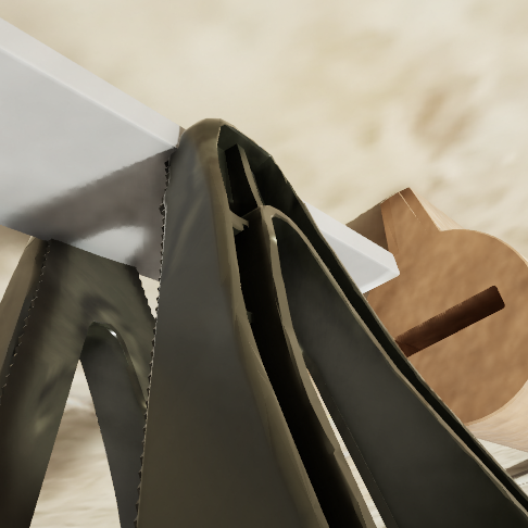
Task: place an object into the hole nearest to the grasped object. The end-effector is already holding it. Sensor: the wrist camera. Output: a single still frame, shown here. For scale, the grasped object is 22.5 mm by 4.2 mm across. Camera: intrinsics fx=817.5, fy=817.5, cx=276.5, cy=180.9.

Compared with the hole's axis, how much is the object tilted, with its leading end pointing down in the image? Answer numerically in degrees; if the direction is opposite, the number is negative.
0
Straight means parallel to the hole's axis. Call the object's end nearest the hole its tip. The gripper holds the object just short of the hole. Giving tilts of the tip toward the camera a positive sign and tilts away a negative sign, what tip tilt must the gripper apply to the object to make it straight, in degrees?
+3°
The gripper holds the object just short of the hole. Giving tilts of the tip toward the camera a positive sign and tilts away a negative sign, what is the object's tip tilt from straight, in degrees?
-3°
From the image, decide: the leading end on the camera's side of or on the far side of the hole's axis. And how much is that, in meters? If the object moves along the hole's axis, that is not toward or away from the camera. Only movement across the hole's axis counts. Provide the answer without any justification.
Far side, 0.007 m
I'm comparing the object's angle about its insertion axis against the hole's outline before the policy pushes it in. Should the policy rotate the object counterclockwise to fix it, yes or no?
Yes.
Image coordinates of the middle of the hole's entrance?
(447, 323)
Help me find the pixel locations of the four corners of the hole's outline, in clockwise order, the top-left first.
(392, 338), (495, 284), (506, 307), (400, 361)
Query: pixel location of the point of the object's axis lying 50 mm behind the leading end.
(148, 202)
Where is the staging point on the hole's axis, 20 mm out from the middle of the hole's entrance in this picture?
(398, 298)
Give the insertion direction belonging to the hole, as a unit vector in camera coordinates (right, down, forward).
[0.57, 0.34, 0.75]
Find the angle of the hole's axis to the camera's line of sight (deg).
27 degrees
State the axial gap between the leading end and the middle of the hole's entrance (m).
0.026 m
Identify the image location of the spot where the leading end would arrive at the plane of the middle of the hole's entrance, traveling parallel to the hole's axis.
(409, 324)
